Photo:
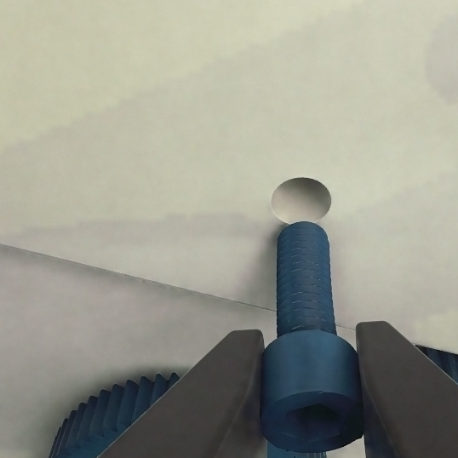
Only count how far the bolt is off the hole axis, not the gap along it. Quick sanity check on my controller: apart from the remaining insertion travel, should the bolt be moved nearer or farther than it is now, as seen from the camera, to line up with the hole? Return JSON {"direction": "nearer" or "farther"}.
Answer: {"direction": "nearer"}
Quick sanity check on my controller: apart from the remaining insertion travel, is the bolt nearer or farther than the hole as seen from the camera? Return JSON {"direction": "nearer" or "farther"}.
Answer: {"direction": "farther"}
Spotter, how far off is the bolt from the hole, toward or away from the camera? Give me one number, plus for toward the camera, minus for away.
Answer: -6 mm
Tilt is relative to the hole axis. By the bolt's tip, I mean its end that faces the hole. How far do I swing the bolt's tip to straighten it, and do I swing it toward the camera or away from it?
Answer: 4°, away from the camera
